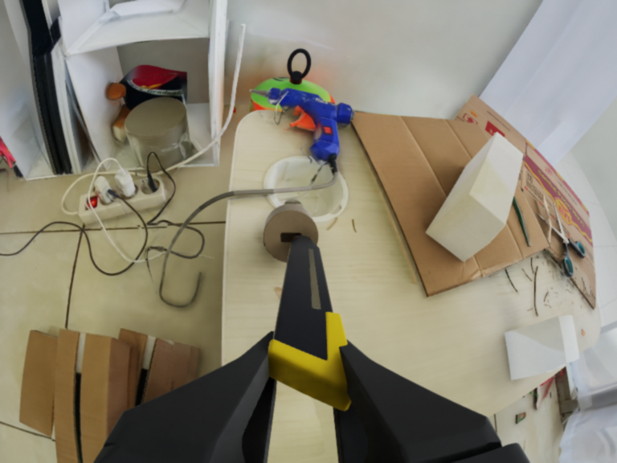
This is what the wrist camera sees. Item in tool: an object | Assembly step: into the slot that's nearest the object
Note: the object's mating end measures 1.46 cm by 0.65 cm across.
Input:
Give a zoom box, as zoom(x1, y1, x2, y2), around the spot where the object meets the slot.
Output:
zoom(260, 180, 360, 280)
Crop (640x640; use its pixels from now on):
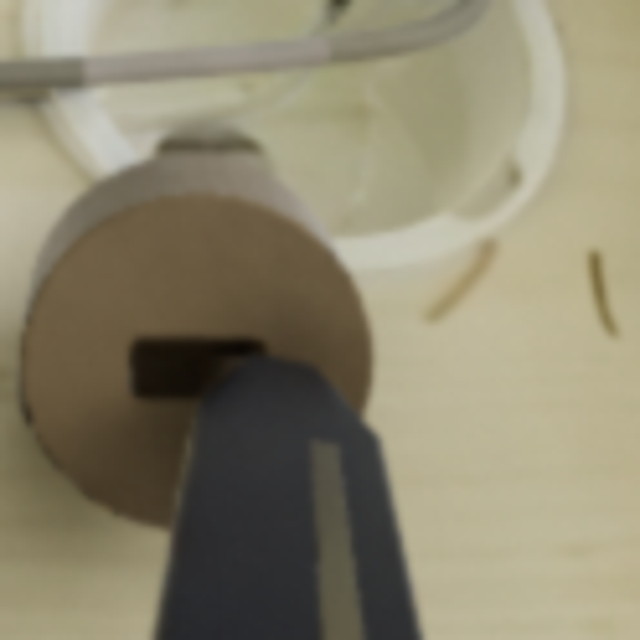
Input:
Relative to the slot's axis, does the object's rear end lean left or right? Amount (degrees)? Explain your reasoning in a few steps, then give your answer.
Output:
Leading end at (282, 369)
50 mm back along its center line: (283, 559)
If it were straight, that would be at (338, 544)
The difference has a component of 56.8 px left
At about 11.74 px/mm, that's 56.8 / 11.74 = 4.8 mm
Its rear end leans asin(4.8 / 50) = 6° that way, so its leading end points right
Final answer: Left, 6 deg
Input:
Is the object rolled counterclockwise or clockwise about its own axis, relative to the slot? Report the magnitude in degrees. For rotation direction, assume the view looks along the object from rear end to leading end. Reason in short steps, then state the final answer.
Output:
Across its leading end, its midline runs from (244, 361) to (320, 377)
Matched to the slot, that would run from (243, 368) to (321, 371)
So it's rolled about 10° clockwise
Final answer: Clockwise, 10 deg
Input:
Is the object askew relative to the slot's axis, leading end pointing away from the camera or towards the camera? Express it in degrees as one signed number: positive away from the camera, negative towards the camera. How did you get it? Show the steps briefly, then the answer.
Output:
Leading end at (282, 369)
50 mm back along its center line: (283, 559)
If it were straight, that would be at (338, 544)
The difference has a component of 2.8 px away from the camera
At about 10.71 px/mm, that's 2.8 / 10.71 = 0.3 mm
Its rear end leans asin(0.3 / 50) = 0° that way
Final answer: 0
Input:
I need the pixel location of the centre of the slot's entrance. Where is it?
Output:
(197, 369)
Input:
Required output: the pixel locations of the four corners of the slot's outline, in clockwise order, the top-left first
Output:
(129, 337), (267, 338), (265, 400), (129, 399)
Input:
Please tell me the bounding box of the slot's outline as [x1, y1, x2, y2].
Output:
[129, 337, 267, 400]
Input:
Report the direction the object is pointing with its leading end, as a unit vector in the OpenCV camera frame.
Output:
[-0.02, -0.30, 0.95]
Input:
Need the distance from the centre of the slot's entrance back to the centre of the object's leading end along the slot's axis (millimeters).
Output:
2.1 mm
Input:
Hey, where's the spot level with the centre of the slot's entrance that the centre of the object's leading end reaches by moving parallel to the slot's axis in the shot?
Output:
(280, 364)
